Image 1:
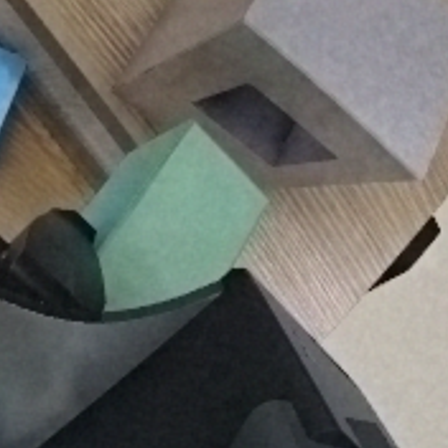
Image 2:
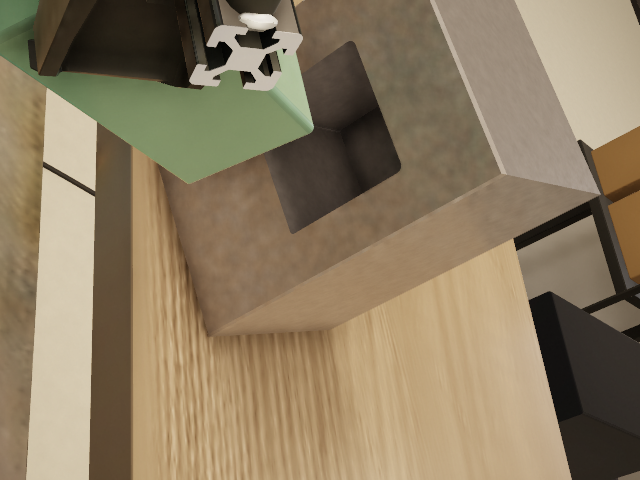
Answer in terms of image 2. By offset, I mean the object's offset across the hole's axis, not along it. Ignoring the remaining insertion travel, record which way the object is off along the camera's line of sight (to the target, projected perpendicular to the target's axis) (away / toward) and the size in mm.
Away, 7.8 mm
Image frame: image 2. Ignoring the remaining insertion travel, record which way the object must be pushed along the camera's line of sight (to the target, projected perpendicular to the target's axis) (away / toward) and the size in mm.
Toward, 7.8 mm
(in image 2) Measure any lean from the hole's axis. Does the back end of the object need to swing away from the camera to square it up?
Yes
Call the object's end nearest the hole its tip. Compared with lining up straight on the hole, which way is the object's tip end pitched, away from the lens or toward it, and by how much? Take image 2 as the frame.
Away from the lens, 8°
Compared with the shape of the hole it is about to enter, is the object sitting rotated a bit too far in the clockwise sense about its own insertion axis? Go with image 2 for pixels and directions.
Yes
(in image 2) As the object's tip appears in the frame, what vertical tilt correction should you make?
Tip tilted up
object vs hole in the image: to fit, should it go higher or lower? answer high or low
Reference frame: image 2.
low
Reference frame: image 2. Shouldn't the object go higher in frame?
No
